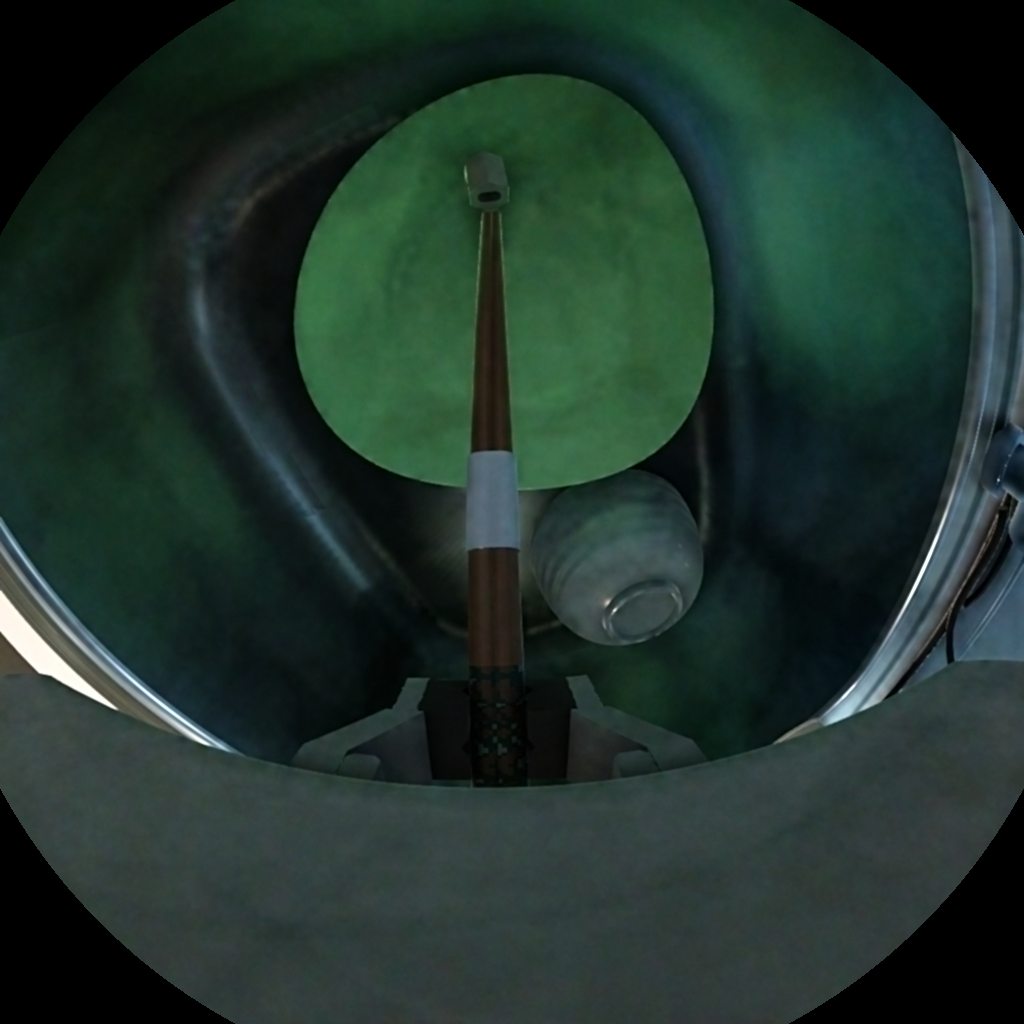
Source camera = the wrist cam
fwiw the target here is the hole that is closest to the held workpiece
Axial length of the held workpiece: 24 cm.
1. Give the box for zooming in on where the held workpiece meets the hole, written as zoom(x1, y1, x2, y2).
zoom(430, 180, 530, 280)
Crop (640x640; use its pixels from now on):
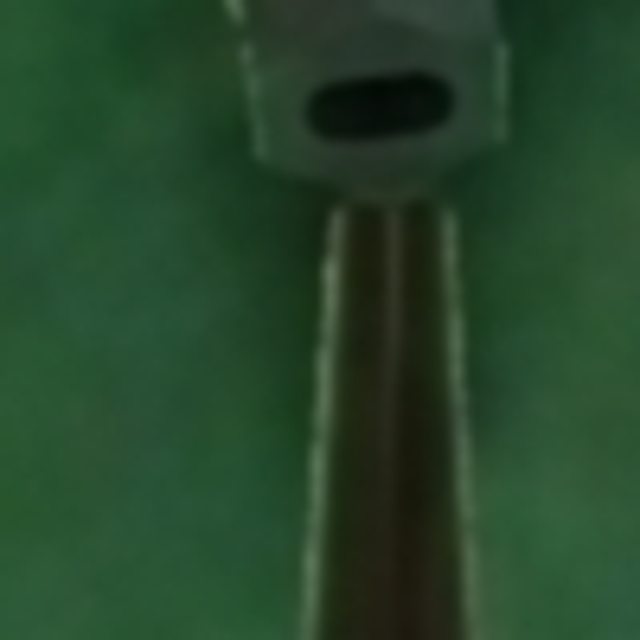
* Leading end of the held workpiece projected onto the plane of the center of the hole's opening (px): (379, 144)
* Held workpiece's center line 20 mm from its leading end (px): (390, 366)
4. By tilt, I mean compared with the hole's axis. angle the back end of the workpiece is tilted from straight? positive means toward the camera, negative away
+19°
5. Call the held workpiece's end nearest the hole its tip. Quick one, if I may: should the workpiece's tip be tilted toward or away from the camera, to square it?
Toward
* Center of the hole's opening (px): (379, 107)
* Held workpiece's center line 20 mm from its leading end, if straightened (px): (428, 436)
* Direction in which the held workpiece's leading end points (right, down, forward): [-0.03, -0.94, 0.33]
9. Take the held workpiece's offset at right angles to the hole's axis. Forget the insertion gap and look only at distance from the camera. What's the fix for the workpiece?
Move it toward the camera.
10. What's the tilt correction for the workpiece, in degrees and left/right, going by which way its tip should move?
4° left
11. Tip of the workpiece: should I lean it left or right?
Left.
